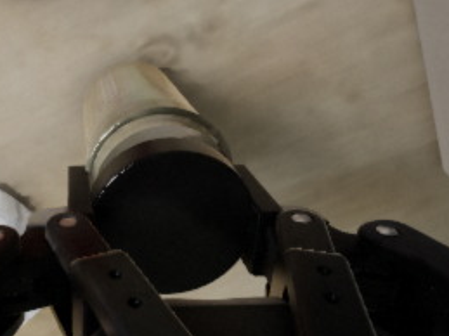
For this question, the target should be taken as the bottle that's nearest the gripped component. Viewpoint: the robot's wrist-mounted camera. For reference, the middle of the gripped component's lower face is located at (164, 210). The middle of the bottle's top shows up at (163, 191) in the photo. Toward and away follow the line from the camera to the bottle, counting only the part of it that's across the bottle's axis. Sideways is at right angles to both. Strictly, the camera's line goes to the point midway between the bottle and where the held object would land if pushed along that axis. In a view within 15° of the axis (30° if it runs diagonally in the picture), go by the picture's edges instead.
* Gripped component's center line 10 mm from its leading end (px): (170, 226)
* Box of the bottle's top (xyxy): [94, 125, 233, 250]
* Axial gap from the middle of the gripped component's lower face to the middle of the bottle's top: 0.0035 m
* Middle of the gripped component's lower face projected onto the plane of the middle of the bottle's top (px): (162, 204)
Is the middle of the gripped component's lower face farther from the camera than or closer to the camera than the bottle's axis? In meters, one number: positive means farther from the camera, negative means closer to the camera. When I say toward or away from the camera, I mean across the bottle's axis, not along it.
0.0045
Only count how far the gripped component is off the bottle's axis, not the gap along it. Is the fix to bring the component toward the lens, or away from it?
Toward the lens, 4.5 mm.
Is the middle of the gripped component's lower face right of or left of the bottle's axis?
Left
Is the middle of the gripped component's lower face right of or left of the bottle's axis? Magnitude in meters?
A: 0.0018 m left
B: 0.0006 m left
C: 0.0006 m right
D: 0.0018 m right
A
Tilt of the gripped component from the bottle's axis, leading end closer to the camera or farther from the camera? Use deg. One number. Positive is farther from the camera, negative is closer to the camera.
-1
